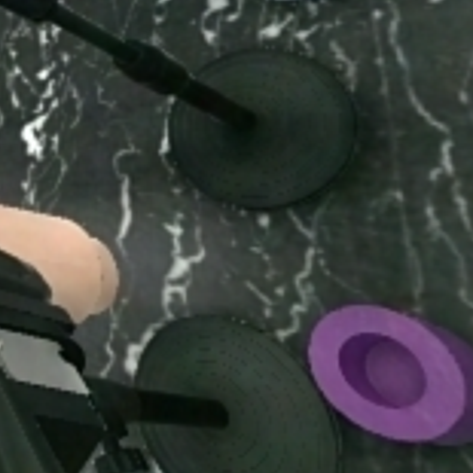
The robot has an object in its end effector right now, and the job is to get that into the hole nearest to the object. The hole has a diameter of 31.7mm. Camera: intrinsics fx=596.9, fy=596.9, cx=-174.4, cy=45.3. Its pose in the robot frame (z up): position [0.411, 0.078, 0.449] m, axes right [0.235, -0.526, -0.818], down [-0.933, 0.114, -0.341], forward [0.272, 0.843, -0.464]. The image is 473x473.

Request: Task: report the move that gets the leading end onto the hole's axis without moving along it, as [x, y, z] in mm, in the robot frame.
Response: [-7.6, -1.0, 0.0]
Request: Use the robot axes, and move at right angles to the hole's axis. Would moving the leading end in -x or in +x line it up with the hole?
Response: -x
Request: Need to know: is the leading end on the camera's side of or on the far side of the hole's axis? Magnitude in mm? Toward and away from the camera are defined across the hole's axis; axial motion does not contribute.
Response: 1.0 mm to the far side
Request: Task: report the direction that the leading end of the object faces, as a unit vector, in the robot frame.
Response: [0.09, -0.12, -0.99]
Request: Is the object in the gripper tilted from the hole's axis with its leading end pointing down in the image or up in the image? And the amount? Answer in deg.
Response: 4.9° up
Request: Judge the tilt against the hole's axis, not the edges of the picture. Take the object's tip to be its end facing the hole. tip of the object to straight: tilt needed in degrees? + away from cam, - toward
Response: +6.8°
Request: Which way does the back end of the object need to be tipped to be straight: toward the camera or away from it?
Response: The back end needs to be tipped toward the camera.
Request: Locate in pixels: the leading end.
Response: (88, 274)
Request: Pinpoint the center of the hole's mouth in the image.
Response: (380, 369)
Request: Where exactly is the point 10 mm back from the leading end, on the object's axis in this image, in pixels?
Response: (64, 271)
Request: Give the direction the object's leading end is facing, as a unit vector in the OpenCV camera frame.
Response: [0.89, 0.24, 0.38]
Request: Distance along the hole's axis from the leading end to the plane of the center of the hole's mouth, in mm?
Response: Unclear from this far: roughly 210 to 252 mm. A closer look would help.
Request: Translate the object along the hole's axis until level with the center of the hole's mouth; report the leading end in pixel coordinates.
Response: (377, 351)
